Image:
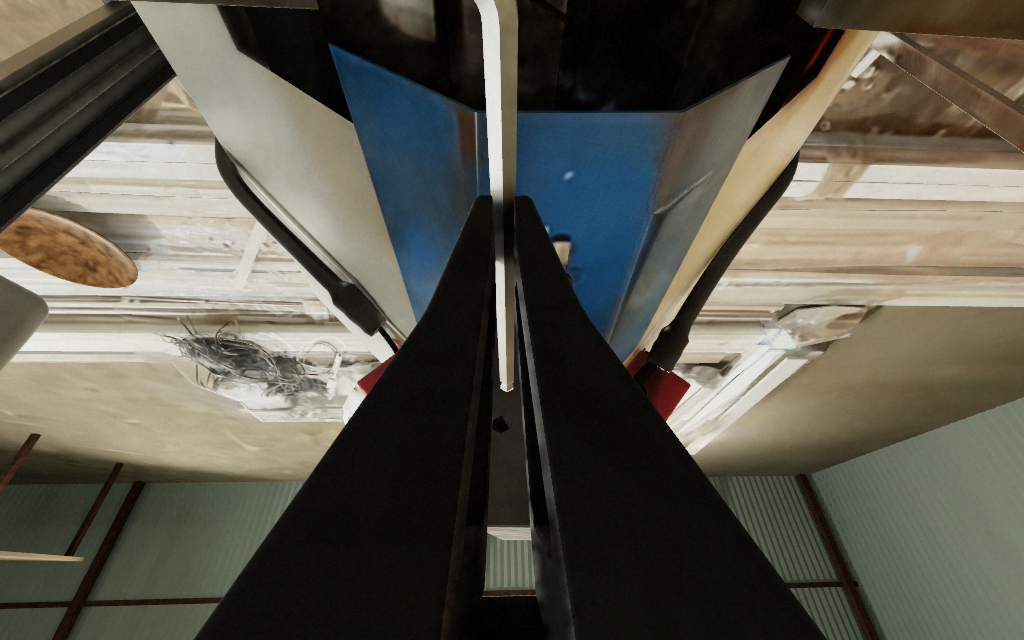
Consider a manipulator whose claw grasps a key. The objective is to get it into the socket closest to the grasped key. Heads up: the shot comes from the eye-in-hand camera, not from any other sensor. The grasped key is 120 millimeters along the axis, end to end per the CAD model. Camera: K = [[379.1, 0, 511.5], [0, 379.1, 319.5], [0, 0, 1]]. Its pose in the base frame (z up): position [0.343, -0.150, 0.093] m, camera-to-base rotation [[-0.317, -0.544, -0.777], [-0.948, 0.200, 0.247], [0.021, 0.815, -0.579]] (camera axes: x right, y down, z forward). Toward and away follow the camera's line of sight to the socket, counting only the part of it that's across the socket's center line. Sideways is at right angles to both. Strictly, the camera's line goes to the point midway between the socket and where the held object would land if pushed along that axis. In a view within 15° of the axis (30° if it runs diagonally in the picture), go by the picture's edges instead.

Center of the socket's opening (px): (501, 424)
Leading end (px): (507, 387)
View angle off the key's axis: 27 degrees
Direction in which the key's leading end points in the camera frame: [0.00, 0.60, 0.80]
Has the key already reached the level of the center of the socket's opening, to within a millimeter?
No
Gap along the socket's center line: 0.0131 m
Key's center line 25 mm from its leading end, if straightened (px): (491, 354)
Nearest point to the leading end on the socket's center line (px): (493, 412)
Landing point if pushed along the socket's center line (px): (513, 401)
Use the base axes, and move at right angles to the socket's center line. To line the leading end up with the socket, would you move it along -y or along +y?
+y
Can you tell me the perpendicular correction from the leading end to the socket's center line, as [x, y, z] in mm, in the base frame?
[0.7, 5.1, 9.2]
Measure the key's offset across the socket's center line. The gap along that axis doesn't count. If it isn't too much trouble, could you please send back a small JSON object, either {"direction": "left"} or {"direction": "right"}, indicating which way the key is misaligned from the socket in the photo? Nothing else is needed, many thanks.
{"direction": "right"}
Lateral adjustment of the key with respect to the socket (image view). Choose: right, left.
Left
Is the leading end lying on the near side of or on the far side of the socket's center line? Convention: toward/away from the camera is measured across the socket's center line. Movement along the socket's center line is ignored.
Far side
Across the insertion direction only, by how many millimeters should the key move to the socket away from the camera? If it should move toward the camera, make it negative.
-6.1 mm
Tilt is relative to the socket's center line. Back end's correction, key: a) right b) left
b
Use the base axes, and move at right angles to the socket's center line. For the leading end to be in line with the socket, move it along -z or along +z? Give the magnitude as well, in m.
0.0092 m +z
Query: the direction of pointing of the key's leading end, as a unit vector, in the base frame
[-0.95, 0.32, 0.02]
